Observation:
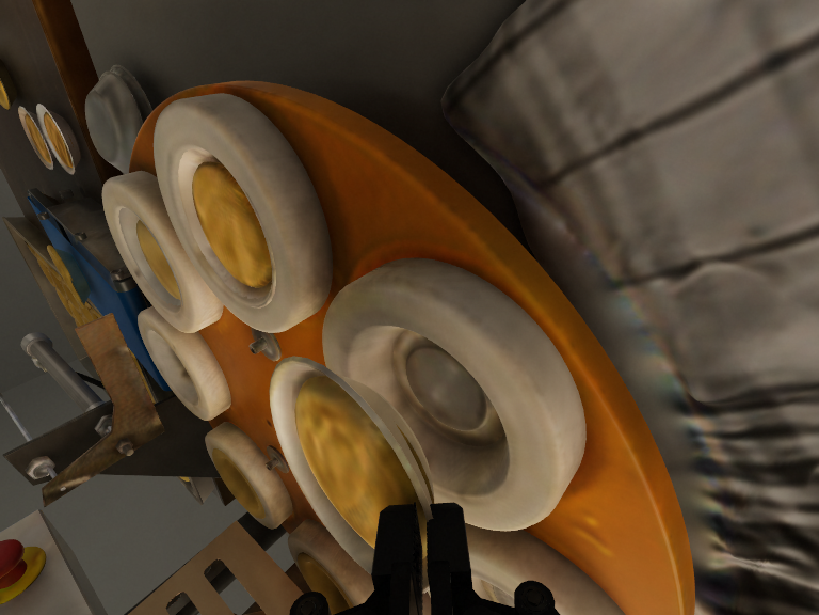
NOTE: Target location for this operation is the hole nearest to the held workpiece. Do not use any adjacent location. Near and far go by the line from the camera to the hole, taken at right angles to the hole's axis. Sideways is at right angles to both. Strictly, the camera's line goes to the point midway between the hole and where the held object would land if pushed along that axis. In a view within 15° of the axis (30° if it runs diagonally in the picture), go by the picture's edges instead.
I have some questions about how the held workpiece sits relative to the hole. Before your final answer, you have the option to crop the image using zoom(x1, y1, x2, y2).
zoom(260, 240, 580, 560)
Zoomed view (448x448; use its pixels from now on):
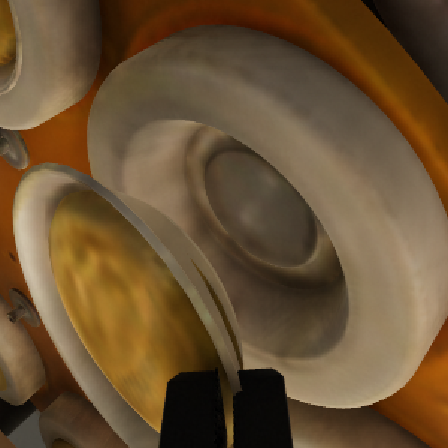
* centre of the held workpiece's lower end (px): [164, 292]
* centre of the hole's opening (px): [224, 244]
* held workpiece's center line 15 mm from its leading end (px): [110, 332]
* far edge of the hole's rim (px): [177, 287]
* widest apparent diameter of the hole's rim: 287 px
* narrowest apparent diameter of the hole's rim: 151 px
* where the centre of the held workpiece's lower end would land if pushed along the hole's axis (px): [230, 230]

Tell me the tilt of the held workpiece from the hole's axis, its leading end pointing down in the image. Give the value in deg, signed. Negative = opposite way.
5

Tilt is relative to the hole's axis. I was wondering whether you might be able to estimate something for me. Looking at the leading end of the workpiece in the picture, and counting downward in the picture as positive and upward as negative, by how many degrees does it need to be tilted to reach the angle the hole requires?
-5°

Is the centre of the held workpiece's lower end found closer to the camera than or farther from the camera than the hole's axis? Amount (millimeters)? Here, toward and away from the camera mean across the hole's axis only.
closer, 6.3 mm

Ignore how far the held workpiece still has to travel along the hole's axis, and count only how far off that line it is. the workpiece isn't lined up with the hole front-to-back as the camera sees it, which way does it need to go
back, away from the camera

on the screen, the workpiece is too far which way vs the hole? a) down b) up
b

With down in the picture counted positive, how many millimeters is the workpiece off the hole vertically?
-1.4 mm
